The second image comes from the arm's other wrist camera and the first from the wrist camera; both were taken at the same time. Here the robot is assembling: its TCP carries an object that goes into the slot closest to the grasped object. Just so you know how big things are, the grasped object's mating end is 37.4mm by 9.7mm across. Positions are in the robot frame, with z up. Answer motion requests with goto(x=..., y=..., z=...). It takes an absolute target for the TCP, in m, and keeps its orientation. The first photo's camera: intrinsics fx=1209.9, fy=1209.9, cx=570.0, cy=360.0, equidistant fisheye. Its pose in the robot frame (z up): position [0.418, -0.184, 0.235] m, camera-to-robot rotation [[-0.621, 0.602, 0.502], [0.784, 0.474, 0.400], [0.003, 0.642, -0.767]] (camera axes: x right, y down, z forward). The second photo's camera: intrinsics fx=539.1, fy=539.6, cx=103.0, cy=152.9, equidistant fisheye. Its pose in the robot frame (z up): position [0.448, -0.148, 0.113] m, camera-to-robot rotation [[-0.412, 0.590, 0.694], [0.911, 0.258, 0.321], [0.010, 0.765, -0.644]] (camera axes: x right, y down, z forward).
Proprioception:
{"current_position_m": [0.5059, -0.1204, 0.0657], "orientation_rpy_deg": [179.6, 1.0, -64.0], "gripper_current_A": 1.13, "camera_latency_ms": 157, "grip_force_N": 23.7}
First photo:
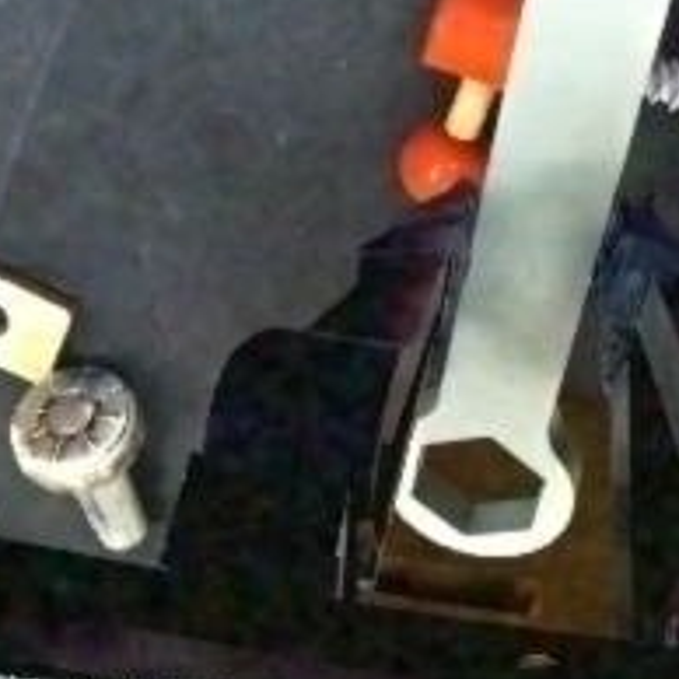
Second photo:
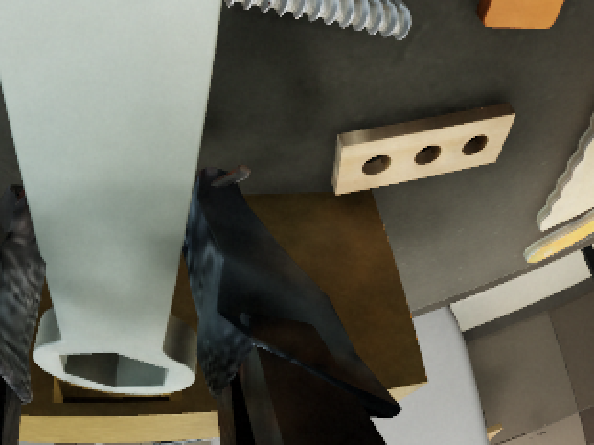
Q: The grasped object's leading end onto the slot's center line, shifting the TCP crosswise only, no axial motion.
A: goto(x=0.5057, y=-0.1200, z=0.0633)

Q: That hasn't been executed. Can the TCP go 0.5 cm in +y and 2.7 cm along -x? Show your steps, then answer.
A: Now at [0.5059, -0.1204, 0.0657]
Move by [-0.0270, 0.0050, 0.0000]
x: 0.5059 - 0.0270 = 0.4789
y: -0.1204 + 0.0050 = -0.1154
z: 0.0657 + 0.0000 = 0.0657
=> goto(x=0.4789, y=-0.1154, z=0.0657)
